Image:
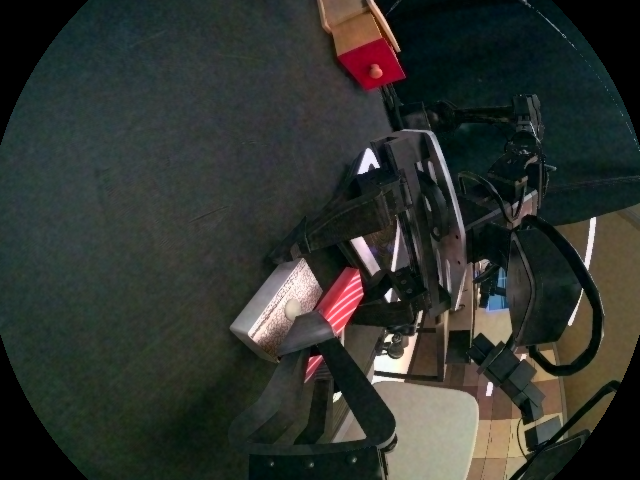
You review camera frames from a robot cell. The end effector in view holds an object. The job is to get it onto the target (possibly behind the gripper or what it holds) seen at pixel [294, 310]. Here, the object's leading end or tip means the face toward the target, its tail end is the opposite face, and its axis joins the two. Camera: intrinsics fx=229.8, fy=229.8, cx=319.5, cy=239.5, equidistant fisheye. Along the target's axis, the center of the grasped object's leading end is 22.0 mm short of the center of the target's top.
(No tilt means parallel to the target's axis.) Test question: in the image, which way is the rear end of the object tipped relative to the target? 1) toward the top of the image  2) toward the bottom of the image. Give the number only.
2
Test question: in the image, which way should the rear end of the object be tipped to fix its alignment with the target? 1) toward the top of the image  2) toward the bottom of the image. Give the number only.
1
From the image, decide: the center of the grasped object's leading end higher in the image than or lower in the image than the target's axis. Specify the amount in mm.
lower, 4.3 mm
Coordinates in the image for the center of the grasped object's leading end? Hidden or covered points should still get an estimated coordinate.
(321, 319)
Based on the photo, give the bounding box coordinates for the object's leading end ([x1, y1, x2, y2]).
[276, 266, 352, 377]
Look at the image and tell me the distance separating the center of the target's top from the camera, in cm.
15.7 cm
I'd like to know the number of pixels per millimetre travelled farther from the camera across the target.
1.0
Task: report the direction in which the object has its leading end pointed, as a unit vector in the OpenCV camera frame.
[-0.81, -0.10, 0.58]
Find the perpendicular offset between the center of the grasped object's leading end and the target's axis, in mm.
4.5 mm
